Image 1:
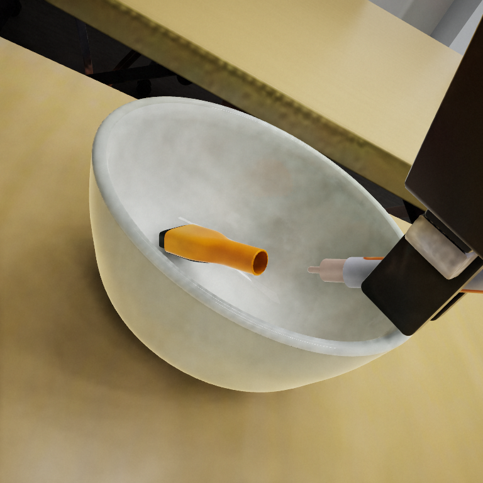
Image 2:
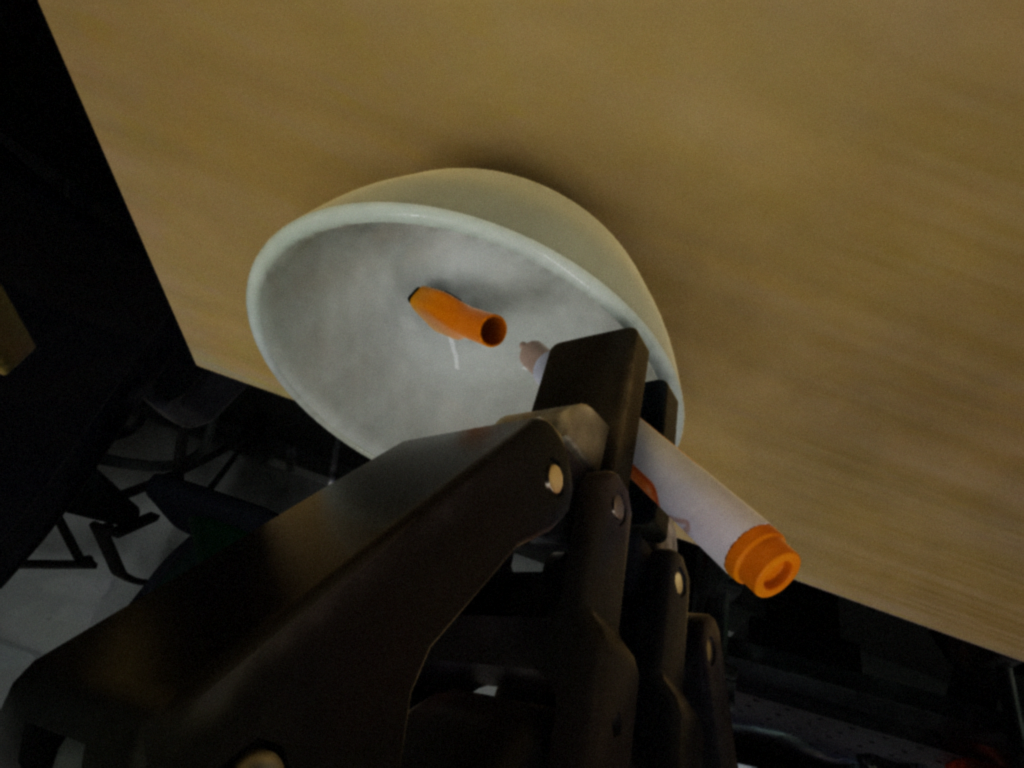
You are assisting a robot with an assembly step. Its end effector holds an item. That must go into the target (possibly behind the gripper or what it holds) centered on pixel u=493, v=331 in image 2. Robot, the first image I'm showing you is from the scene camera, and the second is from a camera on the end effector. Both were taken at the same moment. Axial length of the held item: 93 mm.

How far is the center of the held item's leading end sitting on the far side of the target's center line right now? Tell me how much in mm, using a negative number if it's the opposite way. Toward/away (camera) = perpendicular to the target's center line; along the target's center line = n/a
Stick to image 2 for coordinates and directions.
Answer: -3

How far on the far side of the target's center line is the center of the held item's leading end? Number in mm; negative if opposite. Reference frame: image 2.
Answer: -3

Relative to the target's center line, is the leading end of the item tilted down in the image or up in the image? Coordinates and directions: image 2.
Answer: up

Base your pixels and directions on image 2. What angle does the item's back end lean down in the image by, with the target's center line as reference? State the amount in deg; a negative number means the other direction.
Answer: 12.7

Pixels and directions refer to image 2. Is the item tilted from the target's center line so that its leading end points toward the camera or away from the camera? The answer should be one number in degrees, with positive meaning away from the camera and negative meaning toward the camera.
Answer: 5.1

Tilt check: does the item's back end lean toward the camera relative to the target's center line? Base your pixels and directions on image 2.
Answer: yes
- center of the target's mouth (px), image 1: (260, 262)
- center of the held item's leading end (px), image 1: (308, 269)
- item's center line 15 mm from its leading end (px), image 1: (344, 270)
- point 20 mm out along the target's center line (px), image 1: (304, 276)
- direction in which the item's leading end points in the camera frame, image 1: [-0.74, 0.01, 0.67]
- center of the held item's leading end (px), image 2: (521, 344)
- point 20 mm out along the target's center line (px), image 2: (530, 343)
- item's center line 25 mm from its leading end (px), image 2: (563, 382)
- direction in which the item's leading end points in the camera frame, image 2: [-0.39, -0.43, 0.81]
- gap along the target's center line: 20 mm
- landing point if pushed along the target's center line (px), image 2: (485, 331)
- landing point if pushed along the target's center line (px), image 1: (264, 256)

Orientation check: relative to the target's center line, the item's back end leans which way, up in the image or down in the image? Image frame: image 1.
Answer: up

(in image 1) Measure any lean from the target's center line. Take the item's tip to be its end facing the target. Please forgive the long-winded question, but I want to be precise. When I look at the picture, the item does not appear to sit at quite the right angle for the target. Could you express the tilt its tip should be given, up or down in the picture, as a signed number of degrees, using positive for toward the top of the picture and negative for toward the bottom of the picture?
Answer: +12.2°
